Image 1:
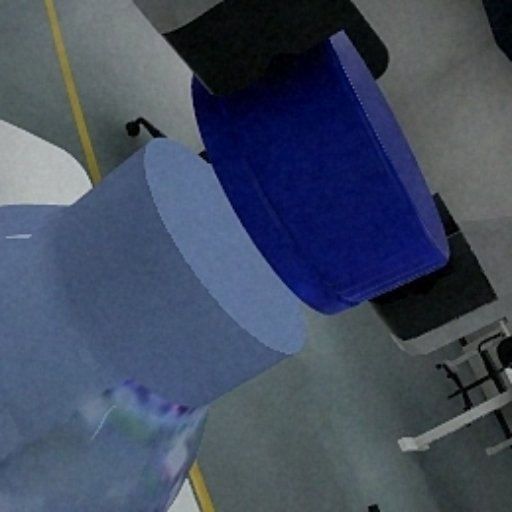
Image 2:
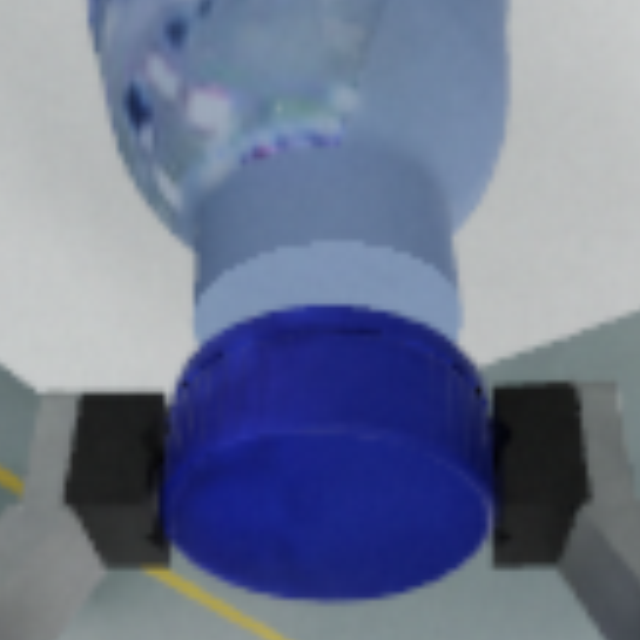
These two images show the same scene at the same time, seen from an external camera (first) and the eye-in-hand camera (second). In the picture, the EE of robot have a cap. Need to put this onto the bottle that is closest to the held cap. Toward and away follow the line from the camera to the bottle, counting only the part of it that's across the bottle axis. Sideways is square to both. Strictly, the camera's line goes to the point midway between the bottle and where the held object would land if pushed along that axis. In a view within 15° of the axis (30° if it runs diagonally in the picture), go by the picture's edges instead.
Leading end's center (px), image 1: (276,183)
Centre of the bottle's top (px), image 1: (232,240)
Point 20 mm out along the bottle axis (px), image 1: (355,158)
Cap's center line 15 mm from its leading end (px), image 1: (371,135)
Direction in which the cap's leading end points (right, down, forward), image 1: [-0.85, 0.34, 0.41]
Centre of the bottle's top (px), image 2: (328,329)
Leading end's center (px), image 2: (330,411)
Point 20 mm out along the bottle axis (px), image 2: (338,467)
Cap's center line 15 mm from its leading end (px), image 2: (329,510)
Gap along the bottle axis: 8.1 mm
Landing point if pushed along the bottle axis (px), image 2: (326,359)
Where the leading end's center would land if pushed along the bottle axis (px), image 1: (230,215)
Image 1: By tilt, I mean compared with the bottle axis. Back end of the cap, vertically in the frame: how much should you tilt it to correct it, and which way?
7°, up
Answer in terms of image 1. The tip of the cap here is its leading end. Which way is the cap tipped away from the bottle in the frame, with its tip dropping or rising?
rising
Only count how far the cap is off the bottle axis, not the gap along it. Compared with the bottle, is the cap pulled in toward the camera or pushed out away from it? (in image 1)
Pushed out
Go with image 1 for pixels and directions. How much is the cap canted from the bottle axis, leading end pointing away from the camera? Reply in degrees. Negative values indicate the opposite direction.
4
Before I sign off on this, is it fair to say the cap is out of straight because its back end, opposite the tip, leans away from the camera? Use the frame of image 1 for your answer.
No
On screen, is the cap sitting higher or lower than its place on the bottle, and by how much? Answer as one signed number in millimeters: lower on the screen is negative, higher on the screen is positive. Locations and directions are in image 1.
+3.1 mm
